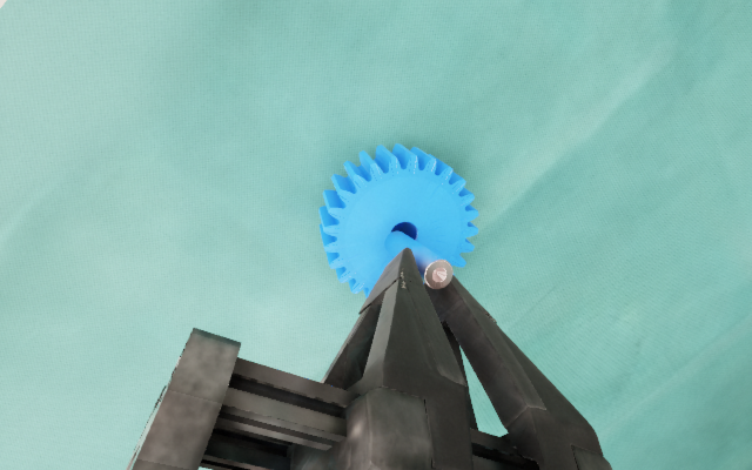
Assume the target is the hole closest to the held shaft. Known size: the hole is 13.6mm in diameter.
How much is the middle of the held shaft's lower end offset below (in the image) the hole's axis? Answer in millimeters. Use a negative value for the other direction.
0.9
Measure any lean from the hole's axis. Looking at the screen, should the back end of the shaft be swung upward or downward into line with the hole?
downward
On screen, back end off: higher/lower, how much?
Higher, 8.8°
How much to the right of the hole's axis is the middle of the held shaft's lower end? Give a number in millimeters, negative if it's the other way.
-5.9
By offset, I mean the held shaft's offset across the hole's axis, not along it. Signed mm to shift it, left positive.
-5.9 mm
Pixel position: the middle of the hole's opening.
(404, 235)
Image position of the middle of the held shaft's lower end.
(395, 242)
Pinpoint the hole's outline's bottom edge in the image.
(403, 247)
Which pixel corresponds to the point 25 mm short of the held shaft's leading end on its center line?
(414, 256)
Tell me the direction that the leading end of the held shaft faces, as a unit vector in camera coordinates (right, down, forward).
[-0.28, -0.23, 0.93]
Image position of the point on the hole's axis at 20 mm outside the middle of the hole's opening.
(415, 251)
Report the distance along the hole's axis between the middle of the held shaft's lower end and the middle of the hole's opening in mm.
6.2 mm
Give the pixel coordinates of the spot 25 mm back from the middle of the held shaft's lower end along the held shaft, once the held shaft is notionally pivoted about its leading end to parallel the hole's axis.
(410, 265)
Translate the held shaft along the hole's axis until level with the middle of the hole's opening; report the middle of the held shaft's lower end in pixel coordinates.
(392, 237)
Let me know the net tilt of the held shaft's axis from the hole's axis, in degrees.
10.0
